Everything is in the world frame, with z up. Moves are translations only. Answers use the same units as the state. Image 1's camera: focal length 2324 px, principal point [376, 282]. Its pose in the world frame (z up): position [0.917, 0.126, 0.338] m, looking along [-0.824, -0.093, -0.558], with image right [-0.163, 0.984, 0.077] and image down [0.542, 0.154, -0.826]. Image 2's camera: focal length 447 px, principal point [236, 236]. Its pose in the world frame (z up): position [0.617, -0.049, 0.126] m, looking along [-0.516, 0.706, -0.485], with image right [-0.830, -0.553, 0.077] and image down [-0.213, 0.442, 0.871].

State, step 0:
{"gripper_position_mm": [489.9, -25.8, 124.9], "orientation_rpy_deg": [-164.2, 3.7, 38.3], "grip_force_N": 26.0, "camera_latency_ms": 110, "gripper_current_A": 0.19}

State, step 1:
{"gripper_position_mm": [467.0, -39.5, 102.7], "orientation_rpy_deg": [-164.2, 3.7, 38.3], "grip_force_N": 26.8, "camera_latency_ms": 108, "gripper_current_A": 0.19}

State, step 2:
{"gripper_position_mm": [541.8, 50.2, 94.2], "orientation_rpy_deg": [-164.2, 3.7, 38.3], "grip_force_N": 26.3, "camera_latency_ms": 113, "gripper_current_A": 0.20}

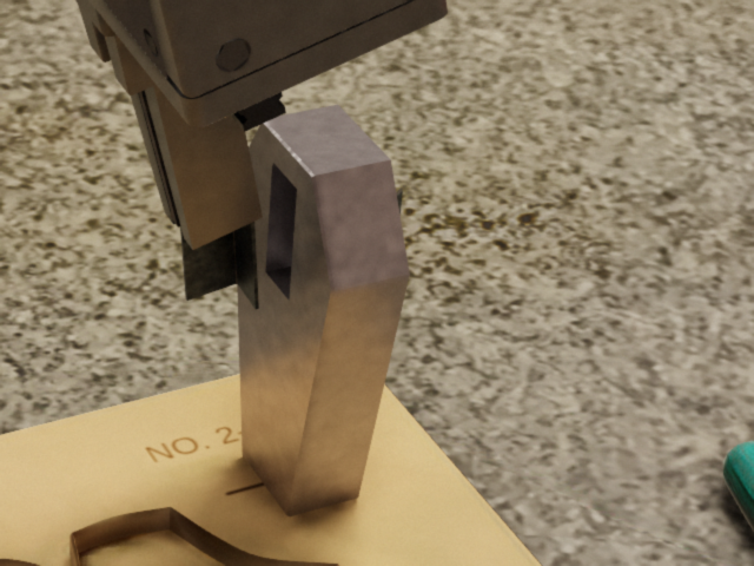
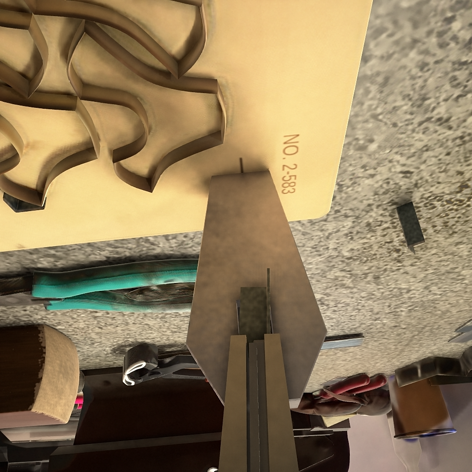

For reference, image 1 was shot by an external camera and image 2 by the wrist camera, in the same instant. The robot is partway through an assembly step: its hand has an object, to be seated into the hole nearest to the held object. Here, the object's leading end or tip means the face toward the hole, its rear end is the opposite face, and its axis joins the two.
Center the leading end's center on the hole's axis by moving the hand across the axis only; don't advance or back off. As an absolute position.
[541.7, 50.1, 96.4]
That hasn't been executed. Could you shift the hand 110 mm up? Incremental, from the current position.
[0.0, 0.0, 110.0]
